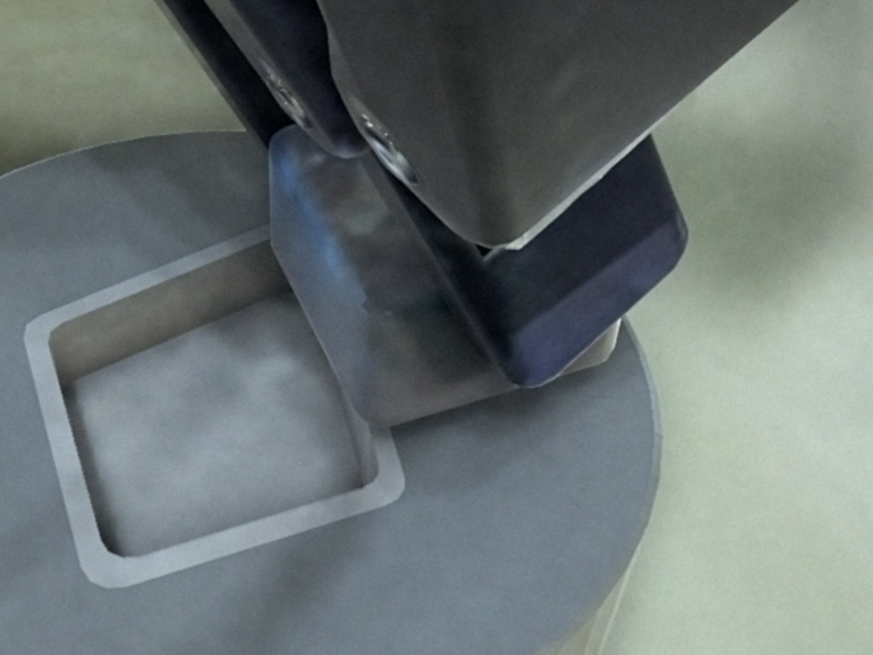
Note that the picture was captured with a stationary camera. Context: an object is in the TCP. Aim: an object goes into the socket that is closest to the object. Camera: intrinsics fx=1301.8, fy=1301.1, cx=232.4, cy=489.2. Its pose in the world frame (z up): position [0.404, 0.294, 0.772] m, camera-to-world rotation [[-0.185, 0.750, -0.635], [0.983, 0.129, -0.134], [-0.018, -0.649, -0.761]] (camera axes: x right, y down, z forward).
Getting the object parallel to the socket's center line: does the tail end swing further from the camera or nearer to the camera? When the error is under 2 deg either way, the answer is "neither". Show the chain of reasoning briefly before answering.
If it were straight, the object would be seen about 50° from end-on
It's seen about 53° from end-on
Its tail end leans 53 - 50 = 3° further from the camera, so its bottom points nearer to the camera
=> nearer
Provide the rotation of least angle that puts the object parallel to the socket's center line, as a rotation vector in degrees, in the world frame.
[-2, 3, 0]
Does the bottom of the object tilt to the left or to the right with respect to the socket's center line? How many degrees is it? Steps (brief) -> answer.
Bottom at [441, 281]
10 mm back along its center line: [448, 207]
If it were straight, that would be at [450, 210]
The difference has a component of 2.2 px to the left
At about 9.31 px/mm, that's 2.2 / 9.31 = 0.2 mm
Its tail end leans asin(0.2 / 10) = 1° that way, so its bottom points to the right
=> 1 deg right
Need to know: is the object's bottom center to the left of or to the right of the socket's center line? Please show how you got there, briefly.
Bottom at [441, 281], socket at [219, 377]
Gap along the axis ≈ 5.5 mm
Pushed straight in, it lands at [436, 318]
Its miss has a component of 213.7 px to the right
Scale that way ≈ 8.72 px/mm
Offset = 213.7 / 8.72 = 24.5 mm
=> right
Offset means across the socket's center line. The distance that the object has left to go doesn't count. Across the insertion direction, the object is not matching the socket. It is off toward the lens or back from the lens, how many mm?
Back from the lens, 11.5 mm.
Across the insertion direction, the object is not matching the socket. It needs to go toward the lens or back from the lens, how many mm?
Toward the lens, 11.5 mm.
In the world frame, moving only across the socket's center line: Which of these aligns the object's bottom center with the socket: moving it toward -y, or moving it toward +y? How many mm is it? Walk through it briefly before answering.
Move to the right ≈ -24.5 mm, along [-0.10, 0.99, 0.00]
Move further from the camera ≈ -11.5 mm, along [-0.99, -0.10, 0.00]
y: -24.5 × 0.99 + -11.5 × -0.1 = -23.1 mm
=> 23.1 mm -y
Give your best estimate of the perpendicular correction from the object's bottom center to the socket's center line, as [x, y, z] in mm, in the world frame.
[14.0, -23.2, 0.0]
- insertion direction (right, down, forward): [0.02, 0.65, 0.76]
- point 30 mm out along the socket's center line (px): [210, 152]
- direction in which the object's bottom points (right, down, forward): [0.04, 0.69, 0.72]
